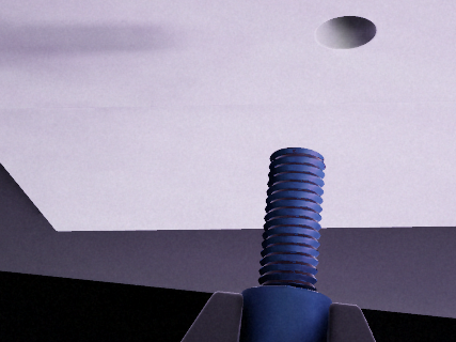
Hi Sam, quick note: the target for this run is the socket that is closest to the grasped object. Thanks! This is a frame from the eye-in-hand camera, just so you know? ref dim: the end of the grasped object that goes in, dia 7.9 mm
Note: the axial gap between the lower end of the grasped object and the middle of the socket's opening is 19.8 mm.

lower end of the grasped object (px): [297, 158]
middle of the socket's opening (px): [345, 34]
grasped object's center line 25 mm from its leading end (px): [283, 334]
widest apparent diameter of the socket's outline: 60 px
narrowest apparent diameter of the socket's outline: 32 px
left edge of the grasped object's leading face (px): [269, 157]
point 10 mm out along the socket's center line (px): [348, 94]
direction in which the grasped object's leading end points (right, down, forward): [0.10, -0.95, 0.29]
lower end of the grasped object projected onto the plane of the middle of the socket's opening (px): [294, 35]
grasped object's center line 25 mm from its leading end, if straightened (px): [303, 334]
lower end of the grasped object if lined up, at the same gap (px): [352, 157]
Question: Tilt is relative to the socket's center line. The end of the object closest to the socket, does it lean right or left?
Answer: It leans right.
